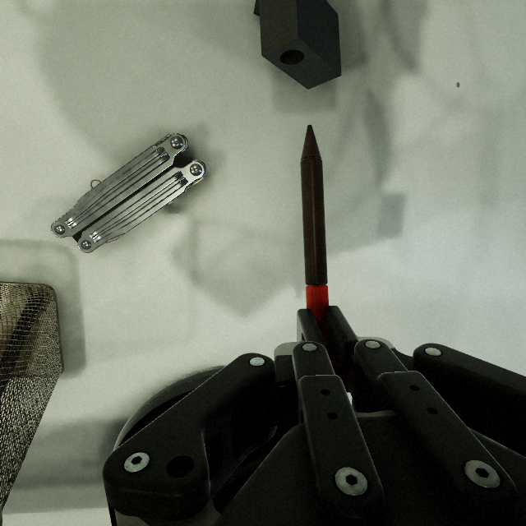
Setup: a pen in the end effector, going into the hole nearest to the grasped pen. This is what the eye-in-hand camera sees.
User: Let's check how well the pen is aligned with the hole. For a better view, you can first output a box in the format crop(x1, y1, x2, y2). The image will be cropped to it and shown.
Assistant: crop(210, 10, 420, 220)
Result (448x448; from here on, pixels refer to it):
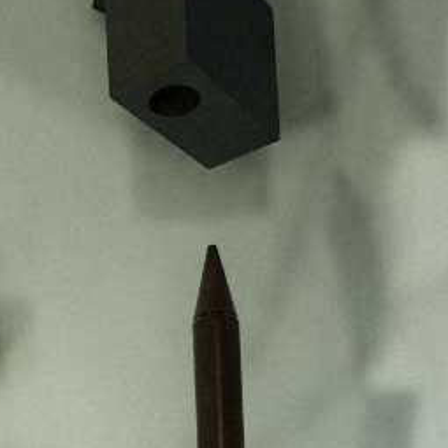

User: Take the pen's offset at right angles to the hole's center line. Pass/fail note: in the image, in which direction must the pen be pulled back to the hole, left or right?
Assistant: Left

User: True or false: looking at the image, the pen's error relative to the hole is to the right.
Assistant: True

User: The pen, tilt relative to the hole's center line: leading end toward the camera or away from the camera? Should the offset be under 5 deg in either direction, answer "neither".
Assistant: neither

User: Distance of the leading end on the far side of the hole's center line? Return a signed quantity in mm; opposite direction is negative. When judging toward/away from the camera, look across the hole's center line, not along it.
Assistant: -0.7

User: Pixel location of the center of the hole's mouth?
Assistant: (174, 101)

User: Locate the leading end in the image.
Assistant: (212, 246)

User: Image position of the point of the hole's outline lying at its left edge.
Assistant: (148, 104)

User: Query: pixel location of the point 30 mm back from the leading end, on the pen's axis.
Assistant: (217, 381)

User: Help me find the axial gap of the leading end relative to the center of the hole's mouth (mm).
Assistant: 33.9 mm

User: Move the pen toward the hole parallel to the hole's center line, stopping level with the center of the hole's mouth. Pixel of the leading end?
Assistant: (204, 95)
